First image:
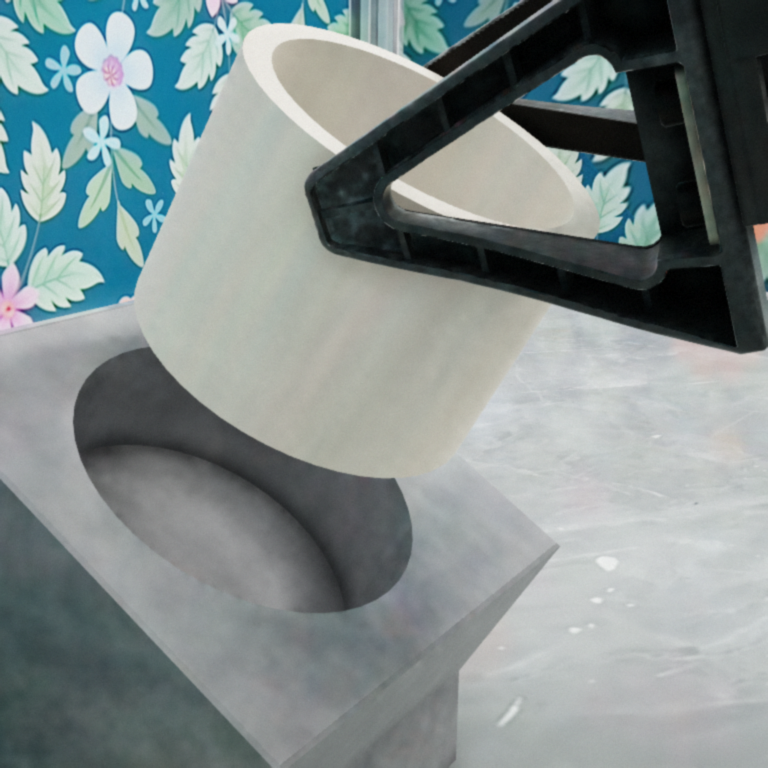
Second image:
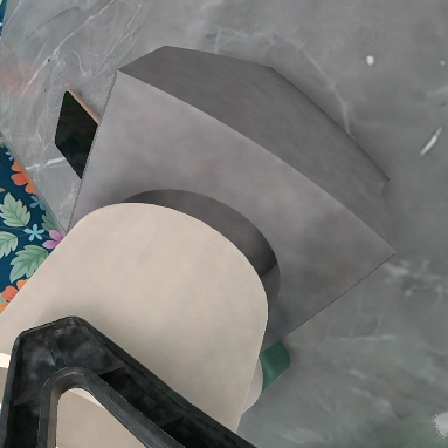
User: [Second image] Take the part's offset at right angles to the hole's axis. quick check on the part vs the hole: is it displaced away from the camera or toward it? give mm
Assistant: toward the camera, 10 mm
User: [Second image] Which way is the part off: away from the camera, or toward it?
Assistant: toward
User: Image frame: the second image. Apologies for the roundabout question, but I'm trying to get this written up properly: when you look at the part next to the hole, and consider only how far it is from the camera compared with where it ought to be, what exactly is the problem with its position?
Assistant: It's too close to the camera
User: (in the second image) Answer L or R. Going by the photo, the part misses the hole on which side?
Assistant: L
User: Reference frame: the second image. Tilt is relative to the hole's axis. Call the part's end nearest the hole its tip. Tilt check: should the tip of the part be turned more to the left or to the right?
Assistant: left
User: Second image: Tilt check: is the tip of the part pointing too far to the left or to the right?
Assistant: right
